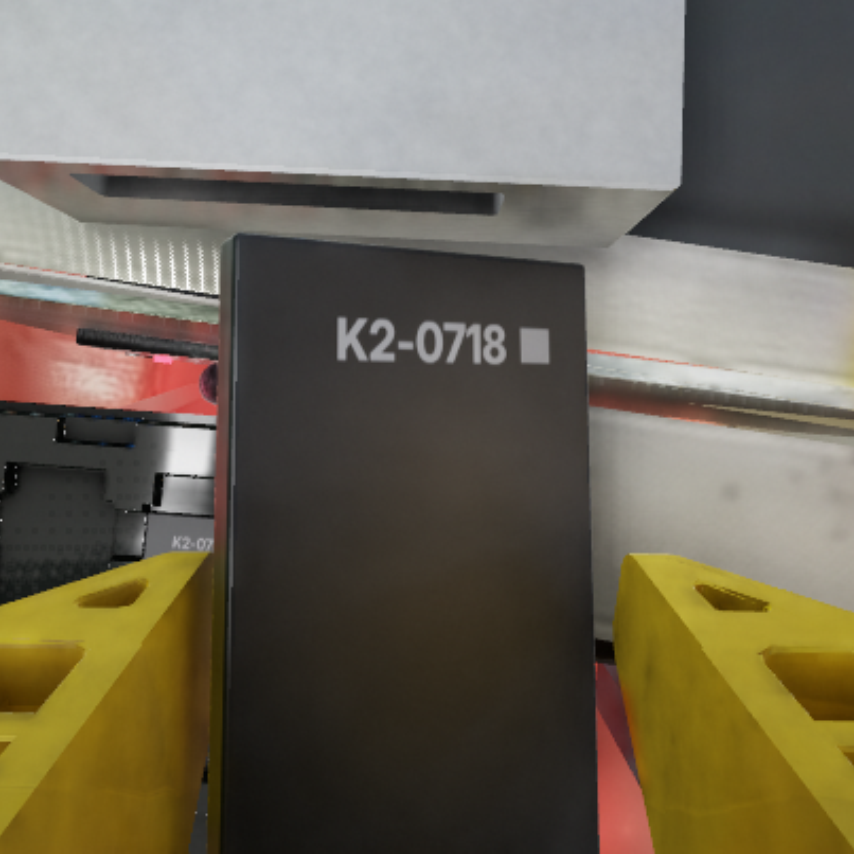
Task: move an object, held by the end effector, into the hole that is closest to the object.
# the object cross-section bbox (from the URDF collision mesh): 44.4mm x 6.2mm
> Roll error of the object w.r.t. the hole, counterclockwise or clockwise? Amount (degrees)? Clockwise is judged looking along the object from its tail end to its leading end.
clockwise, 29°
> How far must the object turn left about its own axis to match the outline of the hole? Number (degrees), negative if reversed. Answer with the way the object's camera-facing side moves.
29
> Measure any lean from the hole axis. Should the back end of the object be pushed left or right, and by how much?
Left, 3°
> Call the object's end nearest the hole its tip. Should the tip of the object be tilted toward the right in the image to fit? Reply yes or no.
yes
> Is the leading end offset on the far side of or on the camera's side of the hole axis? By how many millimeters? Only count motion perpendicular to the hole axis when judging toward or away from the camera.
camera's side, 1.0 mm
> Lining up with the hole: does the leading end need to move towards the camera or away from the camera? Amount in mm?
away, 1.0 mm
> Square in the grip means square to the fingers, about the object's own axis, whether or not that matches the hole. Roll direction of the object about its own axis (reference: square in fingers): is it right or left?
right
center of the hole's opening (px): (290, 195)
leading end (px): (416, 252)
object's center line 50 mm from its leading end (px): (418, 707)
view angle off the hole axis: 76°
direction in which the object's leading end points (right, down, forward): [0.00, -0.99, 0.11]
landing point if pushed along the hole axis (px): (419, 202)
